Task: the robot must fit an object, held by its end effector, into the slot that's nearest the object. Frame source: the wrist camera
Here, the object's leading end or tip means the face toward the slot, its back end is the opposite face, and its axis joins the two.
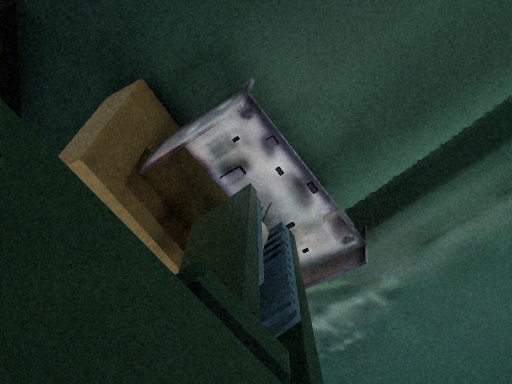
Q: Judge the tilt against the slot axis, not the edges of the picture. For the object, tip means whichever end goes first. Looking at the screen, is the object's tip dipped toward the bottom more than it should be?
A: Yes

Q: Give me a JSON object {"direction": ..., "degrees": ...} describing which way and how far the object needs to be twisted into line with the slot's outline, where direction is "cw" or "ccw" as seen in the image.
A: {"direction": "ccw", "degrees": 3.9}

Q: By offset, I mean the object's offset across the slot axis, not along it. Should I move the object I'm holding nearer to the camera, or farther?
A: I should move it farther.

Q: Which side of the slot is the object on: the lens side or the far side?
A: the lens side

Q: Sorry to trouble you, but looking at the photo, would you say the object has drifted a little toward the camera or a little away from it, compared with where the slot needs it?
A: toward
